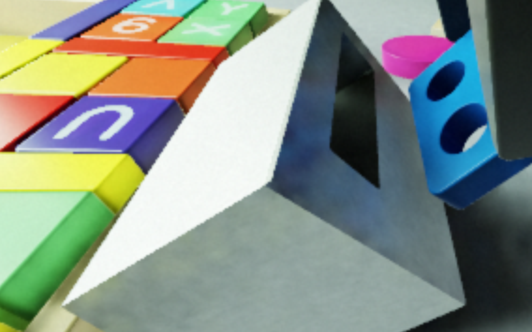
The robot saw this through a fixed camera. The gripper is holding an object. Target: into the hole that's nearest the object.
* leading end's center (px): (427, 140)
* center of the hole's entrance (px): (358, 97)
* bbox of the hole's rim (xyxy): [329, 30, 379, 190]
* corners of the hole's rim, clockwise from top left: (342, 30), (373, 69), (379, 190), (329, 149)
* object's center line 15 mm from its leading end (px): (472, 105)
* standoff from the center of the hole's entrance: 7.6 mm
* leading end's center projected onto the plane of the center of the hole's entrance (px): (402, 154)
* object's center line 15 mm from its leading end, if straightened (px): (478, 112)

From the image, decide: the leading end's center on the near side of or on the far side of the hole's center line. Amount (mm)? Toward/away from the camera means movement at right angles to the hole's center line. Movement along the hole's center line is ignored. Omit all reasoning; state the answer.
far side, 5.4 mm

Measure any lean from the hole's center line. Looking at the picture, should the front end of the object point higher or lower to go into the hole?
higher

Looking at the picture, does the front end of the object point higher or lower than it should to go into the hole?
lower

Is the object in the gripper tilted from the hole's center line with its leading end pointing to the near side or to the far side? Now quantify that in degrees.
far side, 5.3°

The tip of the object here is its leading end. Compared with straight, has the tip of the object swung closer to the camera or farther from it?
farther
